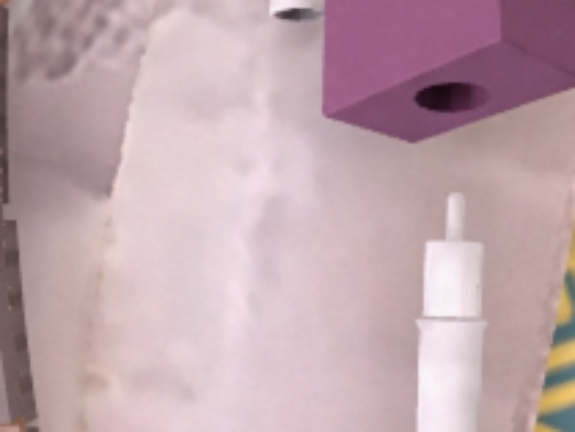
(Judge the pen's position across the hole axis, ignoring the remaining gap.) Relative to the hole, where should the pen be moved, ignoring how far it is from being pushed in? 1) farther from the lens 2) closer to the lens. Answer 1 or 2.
2
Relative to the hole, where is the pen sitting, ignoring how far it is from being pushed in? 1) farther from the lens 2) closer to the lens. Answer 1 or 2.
1
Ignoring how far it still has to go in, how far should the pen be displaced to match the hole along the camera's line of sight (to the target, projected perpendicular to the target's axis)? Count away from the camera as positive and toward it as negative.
-6.2 mm
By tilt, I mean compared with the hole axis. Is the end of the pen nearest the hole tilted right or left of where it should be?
right
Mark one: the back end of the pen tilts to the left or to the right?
left
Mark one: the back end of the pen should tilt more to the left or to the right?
right
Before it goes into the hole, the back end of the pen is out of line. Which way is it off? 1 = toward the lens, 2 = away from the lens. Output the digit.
2
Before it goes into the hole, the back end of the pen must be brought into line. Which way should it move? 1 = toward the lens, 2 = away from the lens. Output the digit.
1
